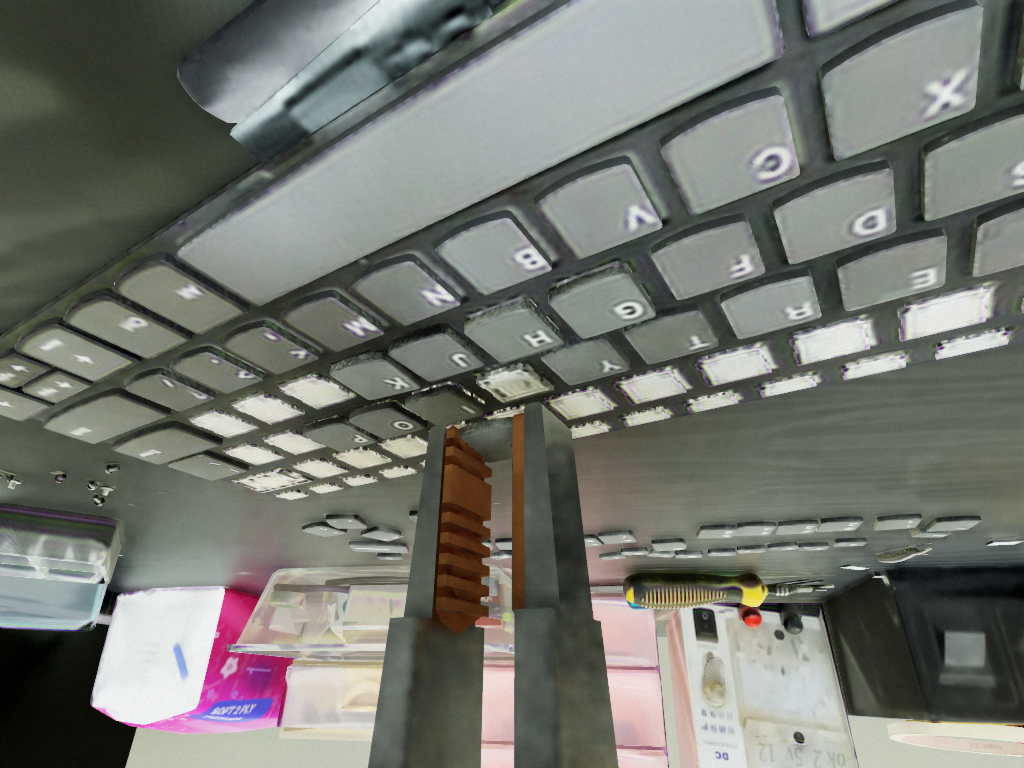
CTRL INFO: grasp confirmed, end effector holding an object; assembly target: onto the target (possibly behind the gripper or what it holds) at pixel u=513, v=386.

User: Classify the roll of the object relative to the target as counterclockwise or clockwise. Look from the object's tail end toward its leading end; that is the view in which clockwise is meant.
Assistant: clockwise
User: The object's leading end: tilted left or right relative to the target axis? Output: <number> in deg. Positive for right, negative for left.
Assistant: +1
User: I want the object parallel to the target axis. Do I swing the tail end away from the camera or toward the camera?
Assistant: away
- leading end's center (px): (502, 436)
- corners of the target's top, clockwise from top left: (472, 381), (524, 365), (554, 390), (504, 404)
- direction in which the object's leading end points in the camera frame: [0.04, -0.84, 0.54]
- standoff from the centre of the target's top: 12.8 mm
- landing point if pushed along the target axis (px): (503, 385)
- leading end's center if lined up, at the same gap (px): (512, 436)
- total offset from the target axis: 2.4 mm
